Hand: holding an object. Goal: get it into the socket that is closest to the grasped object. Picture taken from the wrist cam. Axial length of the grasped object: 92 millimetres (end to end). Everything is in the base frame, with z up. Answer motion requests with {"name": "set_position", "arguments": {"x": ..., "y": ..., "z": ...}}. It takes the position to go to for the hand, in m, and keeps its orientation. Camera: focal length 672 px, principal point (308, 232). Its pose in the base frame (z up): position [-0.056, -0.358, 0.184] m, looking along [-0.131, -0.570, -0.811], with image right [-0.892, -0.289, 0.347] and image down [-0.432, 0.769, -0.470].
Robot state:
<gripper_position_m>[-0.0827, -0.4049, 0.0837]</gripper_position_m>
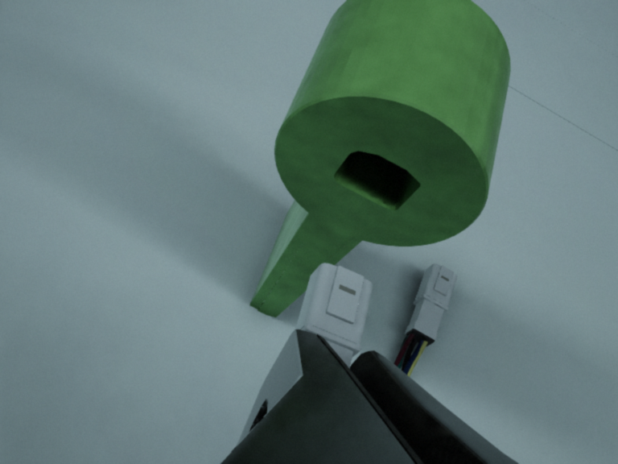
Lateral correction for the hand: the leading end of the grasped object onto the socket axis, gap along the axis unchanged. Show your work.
Now at [-0.0827, -0.4049, 0.0837]
Move by [-0.0009, 0.0000, -0.0019]
x: -0.0827 - 0.0009 = -0.0836
y: -0.4049 + 0.0000 = -0.4049
z: 0.0837 - 0.0019 = 0.0818
Answer: {"name": "set_position", "arguments": {"x": -0.0836, "y": -0.4049, "z": 0.0818}}

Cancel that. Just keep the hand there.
{"name": "set_position", "arguments": {"x": -0.0827, "y": -0.4049, "z": 0.0837}}
